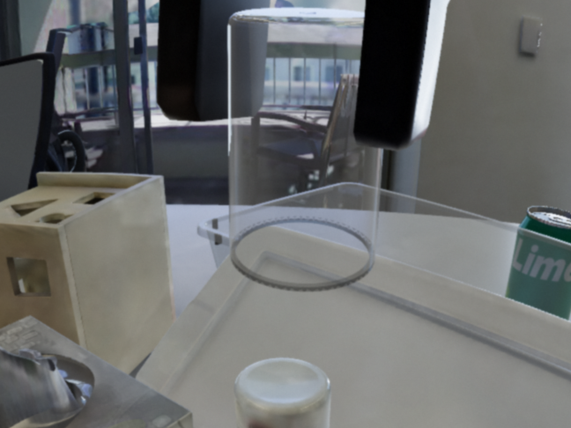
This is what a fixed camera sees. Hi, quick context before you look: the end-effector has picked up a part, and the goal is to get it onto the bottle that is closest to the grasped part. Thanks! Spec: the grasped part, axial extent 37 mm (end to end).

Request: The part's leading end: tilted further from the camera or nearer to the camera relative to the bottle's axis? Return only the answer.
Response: Further
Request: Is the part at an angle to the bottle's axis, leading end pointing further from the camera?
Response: Yes
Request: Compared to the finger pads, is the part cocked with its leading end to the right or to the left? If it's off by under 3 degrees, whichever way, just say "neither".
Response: neither
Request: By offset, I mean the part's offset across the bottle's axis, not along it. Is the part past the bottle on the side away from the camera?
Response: Yes
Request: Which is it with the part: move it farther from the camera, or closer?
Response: Move it closer to the camera, 7 mm.
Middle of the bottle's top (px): [282, 380]
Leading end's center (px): [302, 251]
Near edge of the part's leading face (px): [302, 291]
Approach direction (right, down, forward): [0.01, 0.86, 0.51]
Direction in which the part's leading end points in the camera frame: [0.01, 0.78, 0.62]
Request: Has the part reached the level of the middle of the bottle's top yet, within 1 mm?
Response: No
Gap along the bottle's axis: 20 mm
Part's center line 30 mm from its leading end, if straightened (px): [305, 59]
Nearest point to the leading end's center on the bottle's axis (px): [284, 269]
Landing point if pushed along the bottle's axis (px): [299, 357]
